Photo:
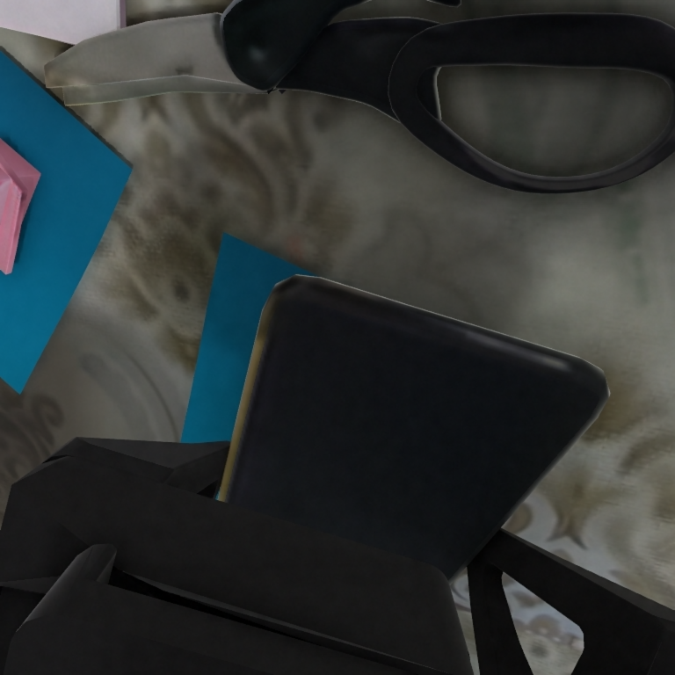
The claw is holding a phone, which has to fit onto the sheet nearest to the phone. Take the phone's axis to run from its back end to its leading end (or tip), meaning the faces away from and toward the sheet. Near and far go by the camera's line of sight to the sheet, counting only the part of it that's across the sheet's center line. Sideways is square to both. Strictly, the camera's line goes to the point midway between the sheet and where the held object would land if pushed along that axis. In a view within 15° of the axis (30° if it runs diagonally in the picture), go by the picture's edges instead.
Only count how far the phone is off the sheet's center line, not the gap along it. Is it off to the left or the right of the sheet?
right
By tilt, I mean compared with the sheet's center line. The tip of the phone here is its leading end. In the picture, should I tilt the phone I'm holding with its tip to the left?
No
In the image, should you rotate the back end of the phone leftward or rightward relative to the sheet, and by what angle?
Leftward, 13°
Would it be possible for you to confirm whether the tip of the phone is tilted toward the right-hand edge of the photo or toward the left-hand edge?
It is tilted toward the left-hand edge.
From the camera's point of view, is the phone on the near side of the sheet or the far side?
The near side.
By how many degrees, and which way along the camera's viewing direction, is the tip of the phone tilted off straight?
4° toward the camera
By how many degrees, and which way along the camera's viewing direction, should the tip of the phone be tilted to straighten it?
4° away from the camera
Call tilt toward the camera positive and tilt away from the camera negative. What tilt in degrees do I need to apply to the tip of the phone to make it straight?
-4°
